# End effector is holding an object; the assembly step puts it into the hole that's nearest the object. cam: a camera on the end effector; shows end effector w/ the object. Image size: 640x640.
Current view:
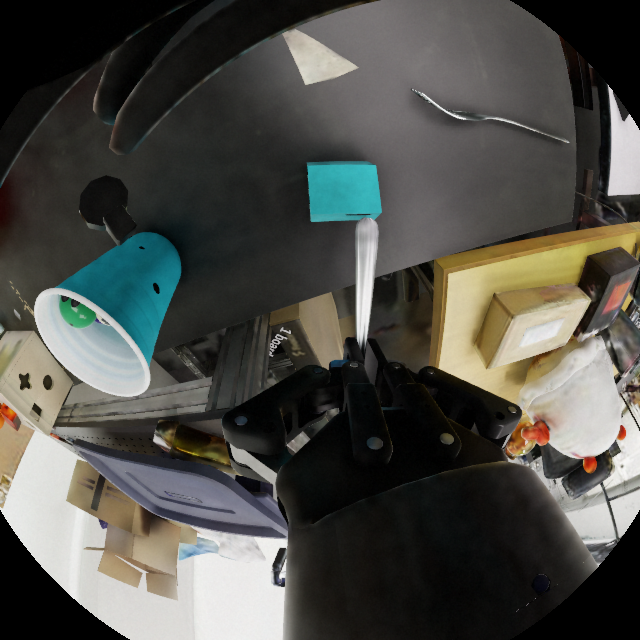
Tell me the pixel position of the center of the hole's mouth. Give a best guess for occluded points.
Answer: [357, 214]
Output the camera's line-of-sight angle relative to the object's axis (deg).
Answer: 76
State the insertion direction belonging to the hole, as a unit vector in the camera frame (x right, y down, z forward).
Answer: [-0.07, -0.99, -0.13]
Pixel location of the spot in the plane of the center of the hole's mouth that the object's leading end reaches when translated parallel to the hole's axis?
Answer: [367, 214]
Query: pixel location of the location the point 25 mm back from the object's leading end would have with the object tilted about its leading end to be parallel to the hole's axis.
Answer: [370, 255]
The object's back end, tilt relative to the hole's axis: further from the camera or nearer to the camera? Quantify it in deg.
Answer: 1 degree further
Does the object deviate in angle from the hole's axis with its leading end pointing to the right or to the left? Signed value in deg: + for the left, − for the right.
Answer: -6
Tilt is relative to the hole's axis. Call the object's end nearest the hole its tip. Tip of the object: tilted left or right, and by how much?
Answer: Right by 6°
